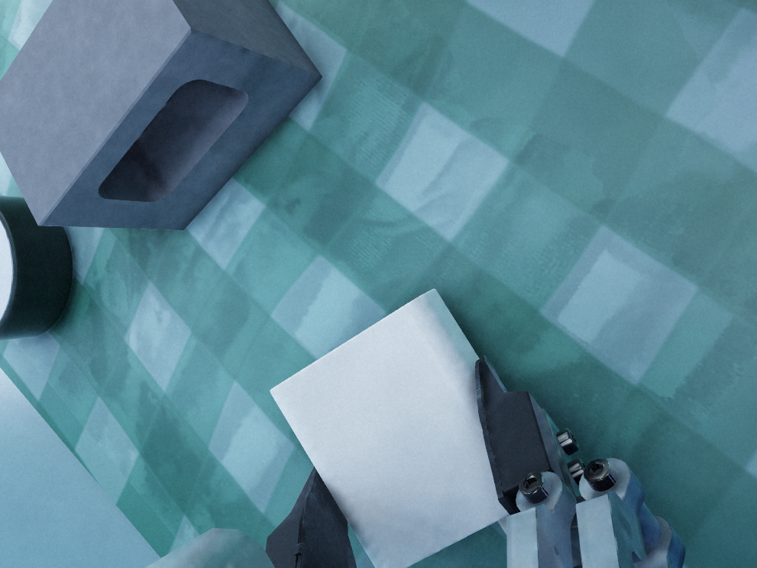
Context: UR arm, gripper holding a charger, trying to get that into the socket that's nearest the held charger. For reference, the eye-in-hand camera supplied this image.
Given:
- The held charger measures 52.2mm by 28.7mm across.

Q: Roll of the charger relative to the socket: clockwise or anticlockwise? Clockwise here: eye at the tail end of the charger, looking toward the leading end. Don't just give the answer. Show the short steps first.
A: Across its leading end, its midline runs from (281, 383) to (429, 290)
Matched to the socket, that would run from (289, 378) to (424, 292)
So it's rolled about 11° clockwise
Answer: Clockwise

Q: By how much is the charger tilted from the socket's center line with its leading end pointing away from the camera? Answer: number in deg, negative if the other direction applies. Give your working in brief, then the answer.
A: If it were straight, the charger would be seen about 77° from end-on
It's seen about 89° from end-on
Its tail end leans 89 - 77 = 12° further from the camera, so its leading end points nearer to the camera
Answer: -12
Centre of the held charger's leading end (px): (353, 338)
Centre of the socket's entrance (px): (173, 145)
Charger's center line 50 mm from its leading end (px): (447, 491)
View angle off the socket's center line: 57°
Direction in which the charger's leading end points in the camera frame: [-0.53, -0.85, 0.08]
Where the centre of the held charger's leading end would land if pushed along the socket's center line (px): (214, 120)
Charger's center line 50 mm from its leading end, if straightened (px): (452, 493)
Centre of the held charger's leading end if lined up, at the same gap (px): (307, 367)
